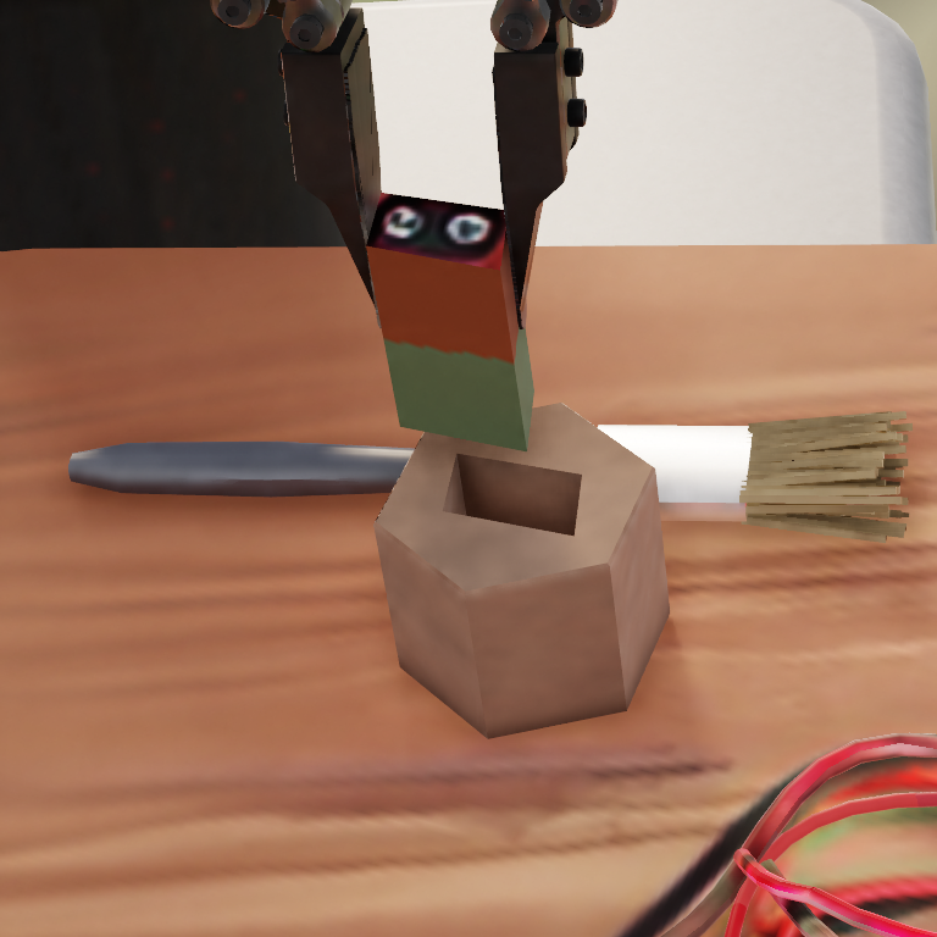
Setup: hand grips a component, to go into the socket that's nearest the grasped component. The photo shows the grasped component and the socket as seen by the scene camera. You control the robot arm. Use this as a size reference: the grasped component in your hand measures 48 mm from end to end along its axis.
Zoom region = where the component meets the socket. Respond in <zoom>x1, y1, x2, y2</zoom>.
<zoom>90, 130, 660, 700</zoom>
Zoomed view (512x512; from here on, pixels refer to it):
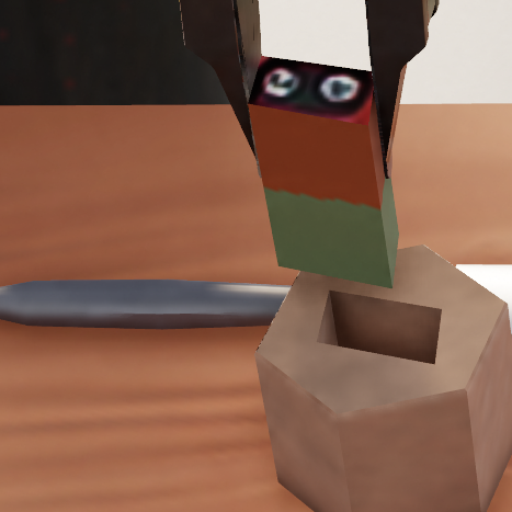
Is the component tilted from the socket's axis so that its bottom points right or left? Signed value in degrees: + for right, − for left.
0
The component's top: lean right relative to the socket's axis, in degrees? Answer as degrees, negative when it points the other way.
0
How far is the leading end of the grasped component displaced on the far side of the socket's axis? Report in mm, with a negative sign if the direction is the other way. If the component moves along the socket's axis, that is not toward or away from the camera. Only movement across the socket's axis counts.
15
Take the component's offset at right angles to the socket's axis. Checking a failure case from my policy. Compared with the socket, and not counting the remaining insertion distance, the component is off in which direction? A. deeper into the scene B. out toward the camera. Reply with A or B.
A
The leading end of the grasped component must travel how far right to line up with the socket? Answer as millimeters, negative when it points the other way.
6
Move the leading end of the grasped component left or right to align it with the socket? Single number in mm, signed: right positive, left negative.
6
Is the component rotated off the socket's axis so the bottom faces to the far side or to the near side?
far side
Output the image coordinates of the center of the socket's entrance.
x=381, y=326
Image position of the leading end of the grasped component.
x=340, y=251
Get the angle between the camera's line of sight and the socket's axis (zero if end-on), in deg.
47
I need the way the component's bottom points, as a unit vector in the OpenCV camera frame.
[0.12, 0.69, 0.72]
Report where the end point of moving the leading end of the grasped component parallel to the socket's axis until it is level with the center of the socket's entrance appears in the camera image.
x=345, y=284
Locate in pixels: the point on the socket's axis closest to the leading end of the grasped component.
x=376, y=293
